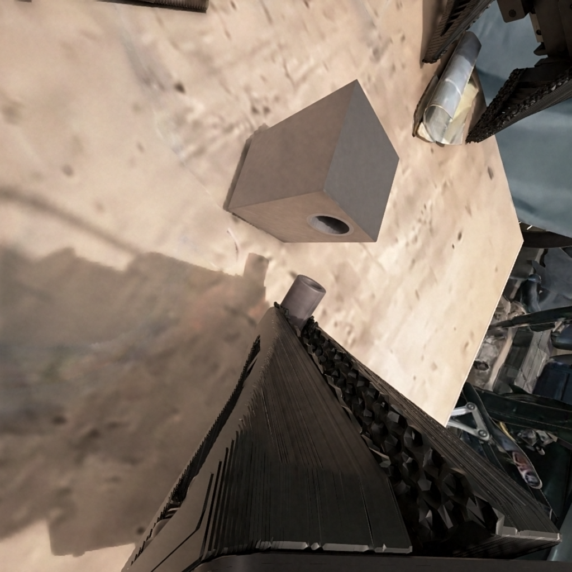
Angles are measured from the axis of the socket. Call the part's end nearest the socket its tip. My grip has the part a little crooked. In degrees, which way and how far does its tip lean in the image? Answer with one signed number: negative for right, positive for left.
-14.9°
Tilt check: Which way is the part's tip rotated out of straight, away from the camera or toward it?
The tip is rotated 22.5° toward the camera.
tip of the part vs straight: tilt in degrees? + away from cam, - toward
-22.5°
